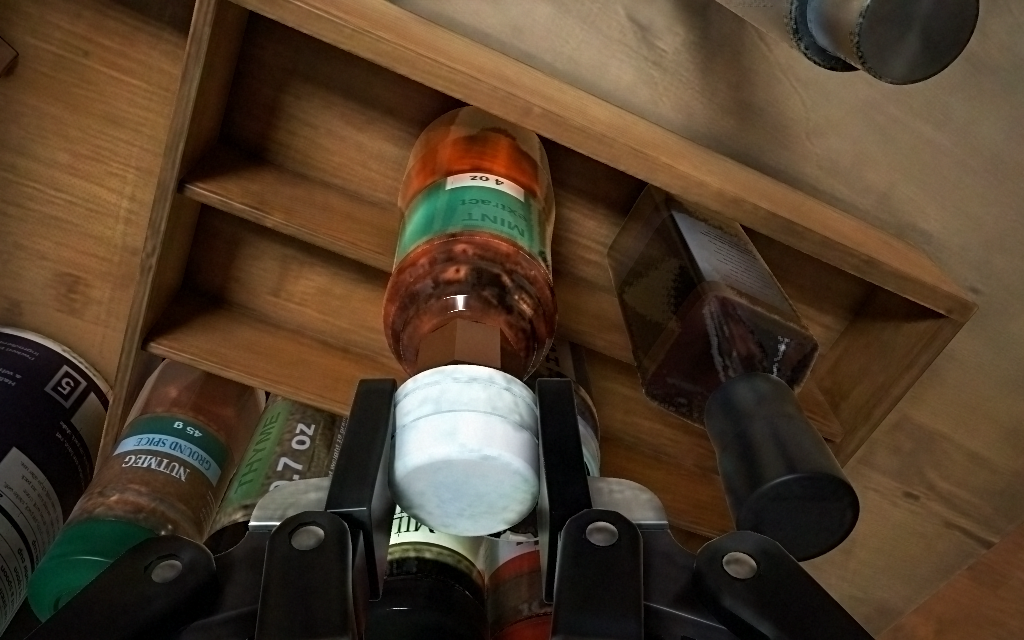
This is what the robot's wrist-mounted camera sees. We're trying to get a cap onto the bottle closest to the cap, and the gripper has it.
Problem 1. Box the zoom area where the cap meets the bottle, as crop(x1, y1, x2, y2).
crop(310, 210, 610, 510)
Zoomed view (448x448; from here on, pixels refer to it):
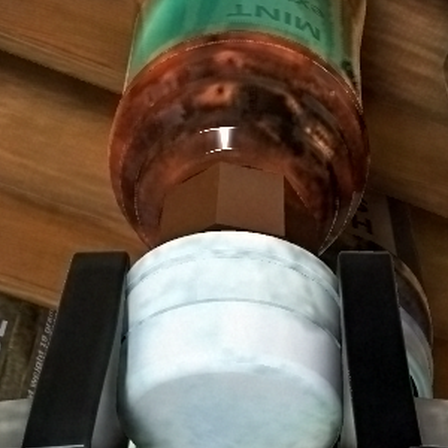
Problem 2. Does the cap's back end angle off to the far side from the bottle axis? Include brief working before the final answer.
Leading end at [233, 303]
20 mm back along its center line: [229, 433]
If it were straight, that would be at [228, 408]
The difference has a component of 27.9 px to the far side
At about 6.35 px/mm, that's 27.9 / 6.35 = 4.4 mm
Its back end leans asin(4.4 / 20) = 13° that way, so its leading end points to the near side
Answer: Yes
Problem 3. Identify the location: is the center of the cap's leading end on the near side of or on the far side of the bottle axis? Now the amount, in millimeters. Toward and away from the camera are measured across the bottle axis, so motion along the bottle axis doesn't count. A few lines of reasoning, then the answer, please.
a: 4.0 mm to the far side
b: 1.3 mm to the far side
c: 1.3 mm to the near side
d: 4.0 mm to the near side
Leading end at [233, 303], bottle at [232, 296]
Gap along the axis ≈ 6.9 mm
Pushed straight on, it lands at [234, 272]
Its miss has a component of 23.7 px to the near side
Scale that way ≈ 5.88 px/mm
Offset = 23.7 / 5.88 = 4.0 mm
Answer: d
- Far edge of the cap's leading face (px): [229, 372]
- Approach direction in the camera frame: [-0.02, -0.51, 0.86]
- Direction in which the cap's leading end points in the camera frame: [-0.02, -0.69, 0.73]
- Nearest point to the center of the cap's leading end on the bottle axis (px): [230, 327]
